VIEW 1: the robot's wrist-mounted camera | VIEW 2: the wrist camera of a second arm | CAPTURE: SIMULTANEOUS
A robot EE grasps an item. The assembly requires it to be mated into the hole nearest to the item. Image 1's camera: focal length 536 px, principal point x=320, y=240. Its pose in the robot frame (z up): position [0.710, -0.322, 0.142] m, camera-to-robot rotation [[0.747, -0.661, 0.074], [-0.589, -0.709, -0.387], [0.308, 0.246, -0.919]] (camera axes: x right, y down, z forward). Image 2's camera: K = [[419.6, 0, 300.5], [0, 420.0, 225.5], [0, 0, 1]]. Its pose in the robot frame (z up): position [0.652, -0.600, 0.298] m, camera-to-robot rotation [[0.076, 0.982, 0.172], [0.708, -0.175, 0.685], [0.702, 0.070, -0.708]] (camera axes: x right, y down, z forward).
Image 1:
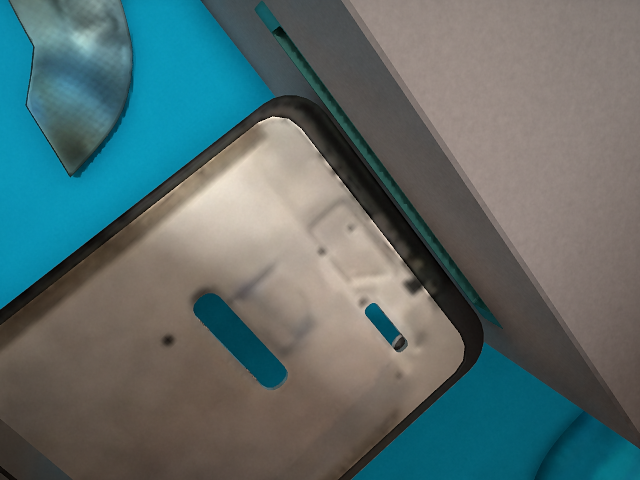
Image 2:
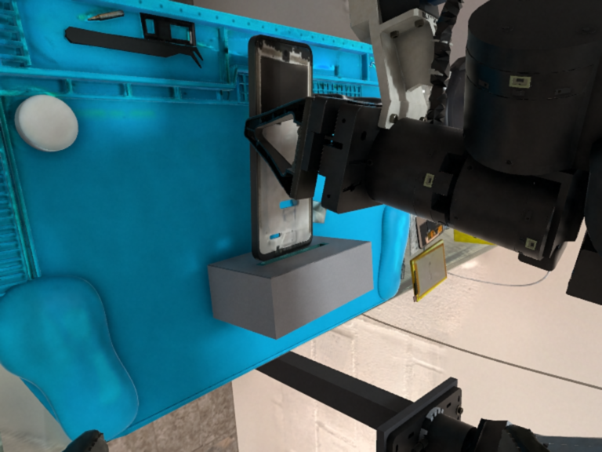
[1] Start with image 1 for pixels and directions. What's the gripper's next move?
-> Swing the item's tail end 4° farther from the camera, pivoting on its leading end. Twist it 5° clockwise, as seen from its tail end. Move the item 7 mm up in the image and 7 mm closer to the camera. Then slide it straight in.
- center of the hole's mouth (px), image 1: x=390, y=185
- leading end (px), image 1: x=400, y=219
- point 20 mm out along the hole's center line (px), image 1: x=316, y=250
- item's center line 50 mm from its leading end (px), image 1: x=219, y=379
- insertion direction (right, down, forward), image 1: [0.75, -0.66, 0.07]
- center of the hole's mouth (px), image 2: x=295, y=253
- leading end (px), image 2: x=284, y=253
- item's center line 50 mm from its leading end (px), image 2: x=283, y=193
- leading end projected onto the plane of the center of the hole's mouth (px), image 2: x=284, y=255
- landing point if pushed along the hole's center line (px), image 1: x=406, y=214
